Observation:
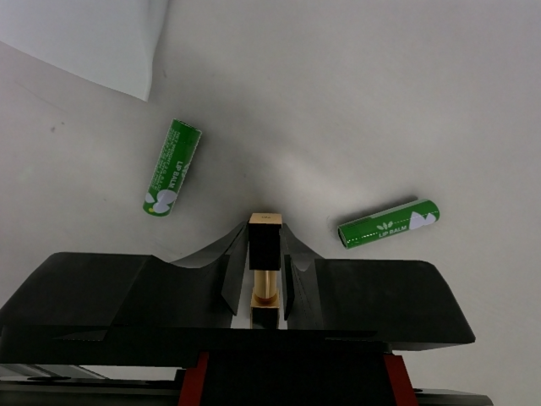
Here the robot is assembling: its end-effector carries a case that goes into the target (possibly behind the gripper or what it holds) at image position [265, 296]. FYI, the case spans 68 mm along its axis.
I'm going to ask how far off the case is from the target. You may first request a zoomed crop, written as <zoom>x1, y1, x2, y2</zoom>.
<zoom>220, 220, 320, 320</zoom>
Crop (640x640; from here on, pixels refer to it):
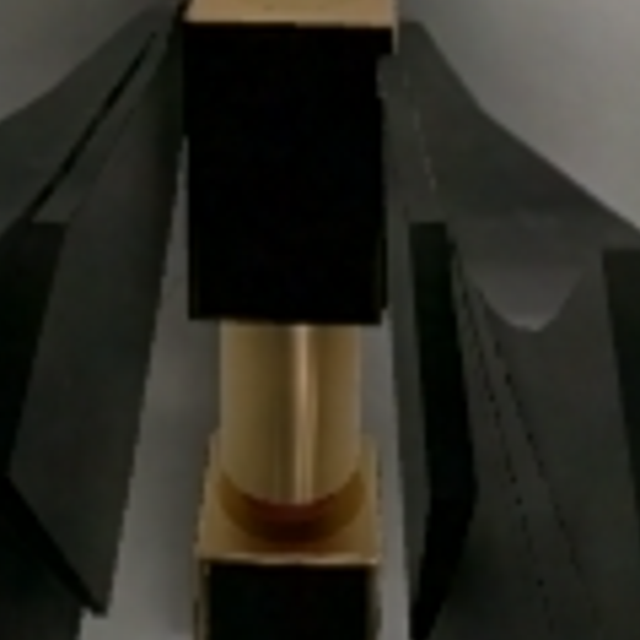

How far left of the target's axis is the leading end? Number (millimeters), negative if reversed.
0.2

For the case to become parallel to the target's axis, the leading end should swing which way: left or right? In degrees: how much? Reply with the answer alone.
left, 0.9°

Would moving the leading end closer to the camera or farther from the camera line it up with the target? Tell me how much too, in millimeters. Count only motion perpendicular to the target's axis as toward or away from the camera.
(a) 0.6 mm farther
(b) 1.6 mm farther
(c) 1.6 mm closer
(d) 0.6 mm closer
b

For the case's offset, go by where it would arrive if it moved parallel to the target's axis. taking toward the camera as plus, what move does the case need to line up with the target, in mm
-1.6 mm
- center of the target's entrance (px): [291, 488]
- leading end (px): [289, 490]
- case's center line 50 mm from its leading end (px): [293, 131]
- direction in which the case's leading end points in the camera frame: [-0.02, 0.97, 0.25]
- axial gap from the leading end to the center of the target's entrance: 1.1 mm
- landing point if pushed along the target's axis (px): [289, 497]
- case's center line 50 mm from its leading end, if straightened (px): [300, 128]
